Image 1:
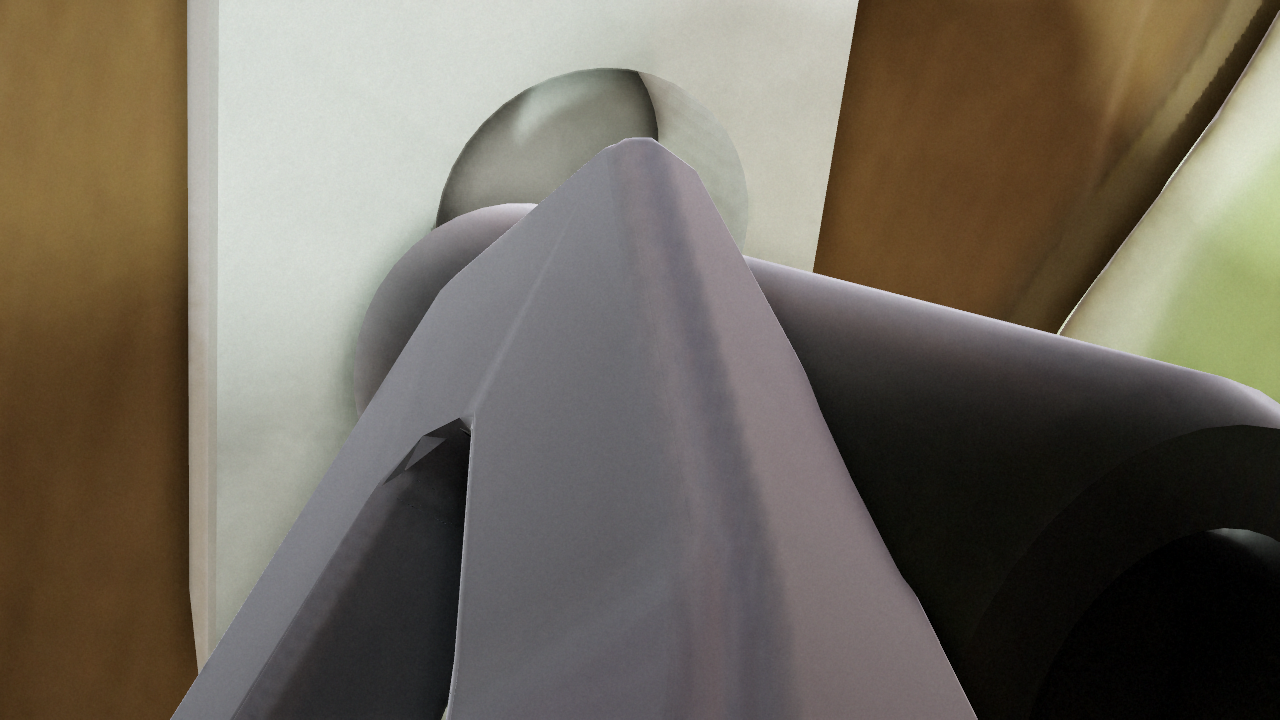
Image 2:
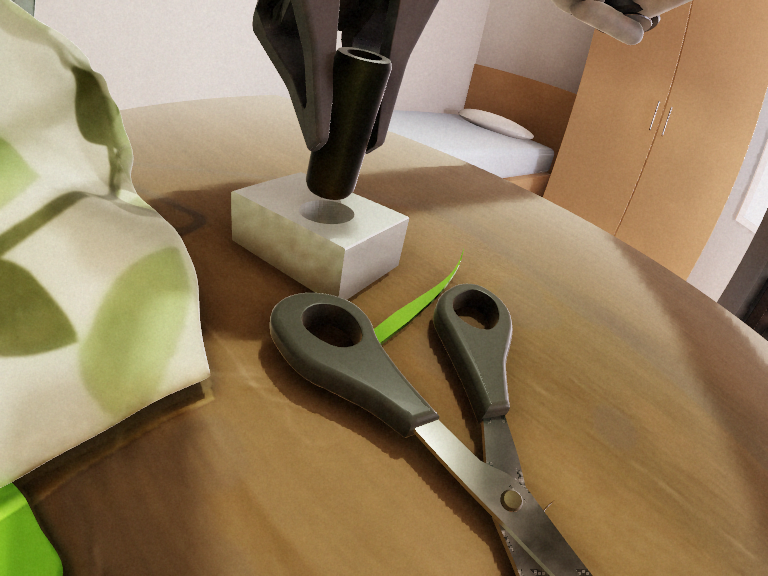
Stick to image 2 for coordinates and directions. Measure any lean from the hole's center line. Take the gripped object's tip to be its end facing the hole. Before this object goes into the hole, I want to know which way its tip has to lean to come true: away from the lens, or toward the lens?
Toward the lens
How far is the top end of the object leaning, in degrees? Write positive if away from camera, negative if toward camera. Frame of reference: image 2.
-11.9°
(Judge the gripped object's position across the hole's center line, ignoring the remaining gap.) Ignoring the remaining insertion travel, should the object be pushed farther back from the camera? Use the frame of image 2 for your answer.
No.
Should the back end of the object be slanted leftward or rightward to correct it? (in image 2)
It should be slanted leftward.
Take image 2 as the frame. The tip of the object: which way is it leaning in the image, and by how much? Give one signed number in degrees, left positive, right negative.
5.4°
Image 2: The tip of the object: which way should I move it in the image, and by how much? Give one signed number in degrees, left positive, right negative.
-5.4°
